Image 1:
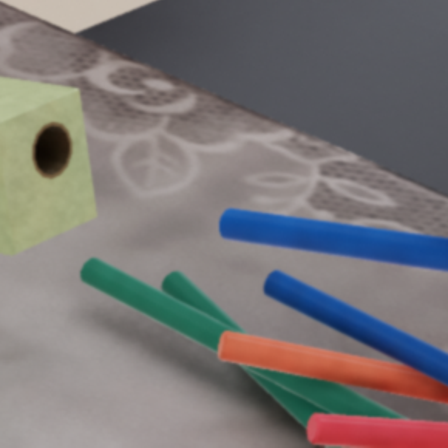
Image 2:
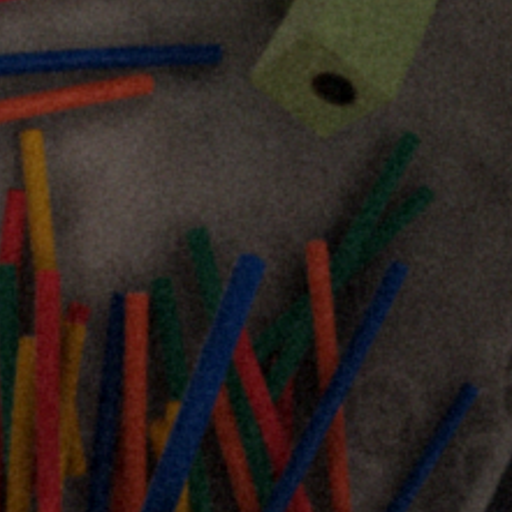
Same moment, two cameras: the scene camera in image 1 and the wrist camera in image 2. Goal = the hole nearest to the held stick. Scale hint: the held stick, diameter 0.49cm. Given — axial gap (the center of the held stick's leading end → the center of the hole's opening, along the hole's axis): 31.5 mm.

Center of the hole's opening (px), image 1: [52, 150]
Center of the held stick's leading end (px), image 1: [226, 223]
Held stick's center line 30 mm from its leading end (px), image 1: [394, 247]
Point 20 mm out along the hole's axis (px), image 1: [146, 166]
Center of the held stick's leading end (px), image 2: [252, 259]
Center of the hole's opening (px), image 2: [334, 89]
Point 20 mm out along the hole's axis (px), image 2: [290, 177]
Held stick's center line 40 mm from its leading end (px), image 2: [165, 489]
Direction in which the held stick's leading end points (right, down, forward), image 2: [0.32, -0.89, 0.31]
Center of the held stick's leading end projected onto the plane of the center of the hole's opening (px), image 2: [321, 118]
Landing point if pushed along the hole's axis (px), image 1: [76, 197]
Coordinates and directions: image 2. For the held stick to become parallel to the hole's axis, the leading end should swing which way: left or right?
Right
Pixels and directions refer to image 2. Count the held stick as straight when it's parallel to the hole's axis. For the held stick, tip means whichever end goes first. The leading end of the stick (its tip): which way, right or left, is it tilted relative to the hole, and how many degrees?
Left, 5°
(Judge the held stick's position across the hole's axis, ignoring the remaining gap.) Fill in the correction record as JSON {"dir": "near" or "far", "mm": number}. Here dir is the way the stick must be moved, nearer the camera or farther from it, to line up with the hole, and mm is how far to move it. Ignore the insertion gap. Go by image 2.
{"dir": "near", "mm": 9}
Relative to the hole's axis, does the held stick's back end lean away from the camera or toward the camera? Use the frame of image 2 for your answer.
Away
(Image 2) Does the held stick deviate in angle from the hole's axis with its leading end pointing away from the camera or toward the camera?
Toward
